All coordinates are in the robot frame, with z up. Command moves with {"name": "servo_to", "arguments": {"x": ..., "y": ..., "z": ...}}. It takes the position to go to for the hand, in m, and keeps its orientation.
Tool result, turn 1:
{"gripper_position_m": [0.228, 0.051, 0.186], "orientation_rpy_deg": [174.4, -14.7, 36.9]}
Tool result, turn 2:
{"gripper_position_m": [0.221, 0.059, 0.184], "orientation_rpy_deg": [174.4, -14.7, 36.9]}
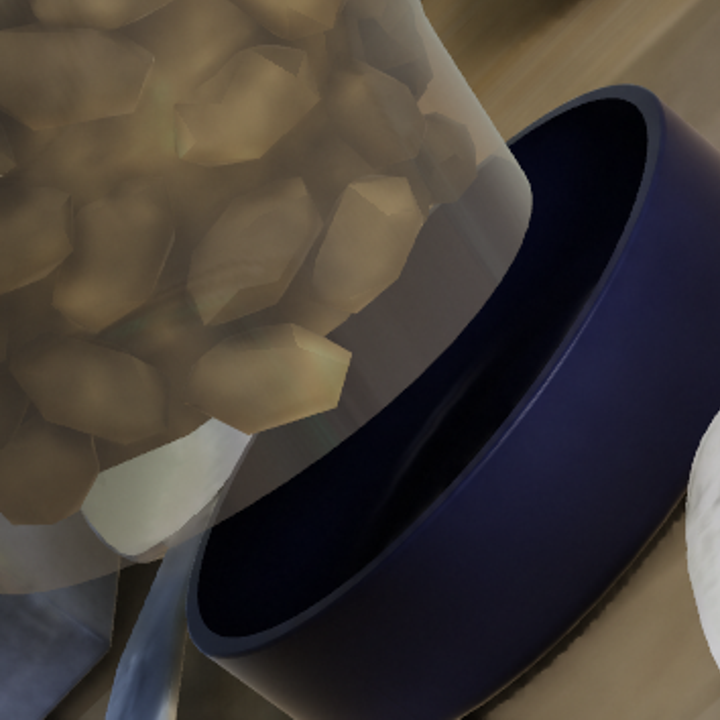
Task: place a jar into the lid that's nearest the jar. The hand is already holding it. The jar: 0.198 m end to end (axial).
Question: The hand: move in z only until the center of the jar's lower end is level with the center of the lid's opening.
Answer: {"name": "servo_to", "arguments": {"x": 0.221, "y": 0.059, "z": 0.170}}
